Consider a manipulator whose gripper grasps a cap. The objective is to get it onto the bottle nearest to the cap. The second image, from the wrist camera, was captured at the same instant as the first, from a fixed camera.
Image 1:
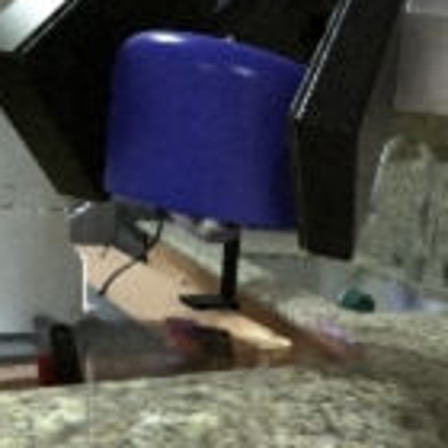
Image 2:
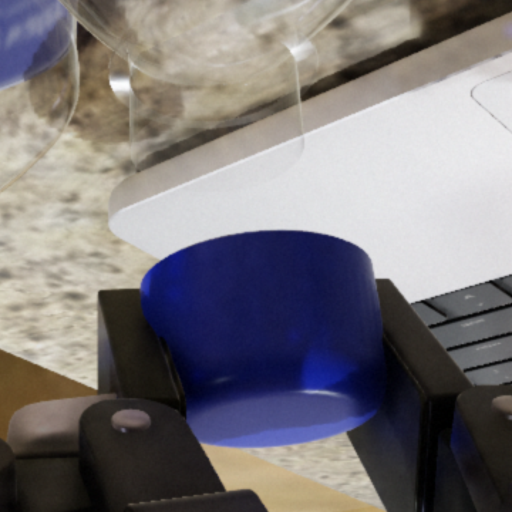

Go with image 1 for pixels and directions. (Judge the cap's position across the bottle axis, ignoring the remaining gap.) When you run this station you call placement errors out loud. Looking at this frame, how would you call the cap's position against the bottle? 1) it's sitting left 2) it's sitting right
2
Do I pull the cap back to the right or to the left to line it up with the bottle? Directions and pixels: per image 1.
left
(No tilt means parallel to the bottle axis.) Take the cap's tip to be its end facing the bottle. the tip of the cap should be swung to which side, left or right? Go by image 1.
right
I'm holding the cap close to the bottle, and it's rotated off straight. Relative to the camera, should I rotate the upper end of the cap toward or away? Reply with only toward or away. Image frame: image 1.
away
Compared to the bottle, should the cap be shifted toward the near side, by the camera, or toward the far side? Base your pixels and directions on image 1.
Toward the near side, 1.1 mm.
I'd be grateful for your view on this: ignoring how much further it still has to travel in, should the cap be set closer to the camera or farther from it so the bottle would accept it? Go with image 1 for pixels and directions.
closer
